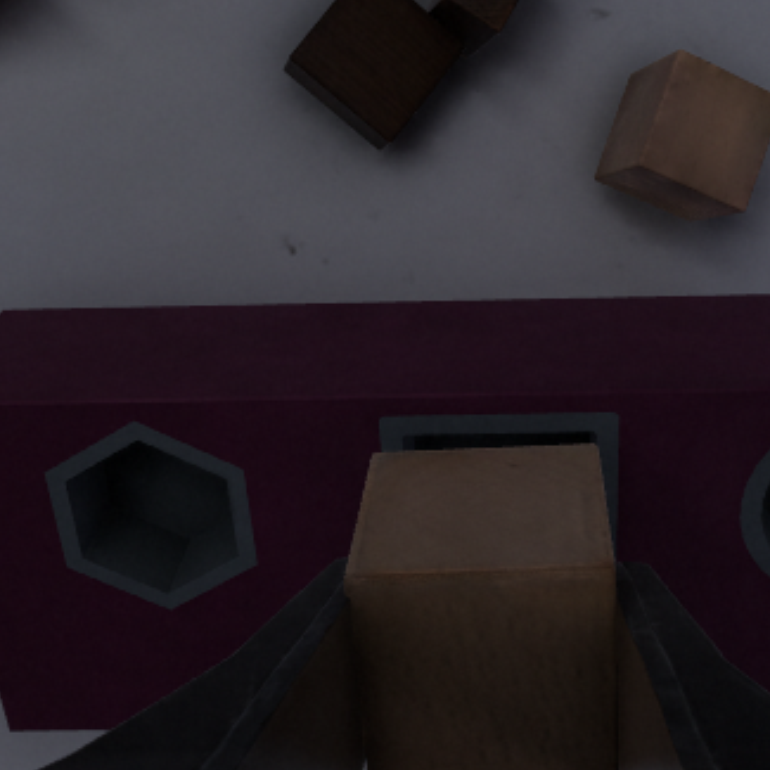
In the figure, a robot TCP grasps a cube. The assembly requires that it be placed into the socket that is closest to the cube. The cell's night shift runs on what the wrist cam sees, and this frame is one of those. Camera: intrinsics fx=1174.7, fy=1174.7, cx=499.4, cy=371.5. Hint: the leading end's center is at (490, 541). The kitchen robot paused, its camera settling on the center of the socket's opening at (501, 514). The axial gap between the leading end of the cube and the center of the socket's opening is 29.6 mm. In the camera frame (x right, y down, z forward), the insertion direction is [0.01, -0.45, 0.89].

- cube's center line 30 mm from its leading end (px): (486, 682)
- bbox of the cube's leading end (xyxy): [371, 441, 601, 633]
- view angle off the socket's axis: 34°
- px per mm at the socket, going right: 6.0
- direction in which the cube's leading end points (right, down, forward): [0.01, -0.41, 0.91]
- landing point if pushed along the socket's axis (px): (494, 434)

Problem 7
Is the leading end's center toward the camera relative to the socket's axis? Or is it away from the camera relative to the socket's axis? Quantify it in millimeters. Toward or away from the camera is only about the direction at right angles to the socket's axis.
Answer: toward, 15.3 mm

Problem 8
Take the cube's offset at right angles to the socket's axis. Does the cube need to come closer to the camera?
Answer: No.

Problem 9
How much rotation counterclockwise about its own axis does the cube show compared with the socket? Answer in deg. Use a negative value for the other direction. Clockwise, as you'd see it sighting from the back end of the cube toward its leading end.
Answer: 1

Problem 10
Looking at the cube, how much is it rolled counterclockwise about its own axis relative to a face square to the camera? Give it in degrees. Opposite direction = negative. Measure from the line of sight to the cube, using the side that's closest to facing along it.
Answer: 5

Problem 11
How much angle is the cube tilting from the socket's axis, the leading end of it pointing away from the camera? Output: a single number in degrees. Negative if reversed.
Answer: 3
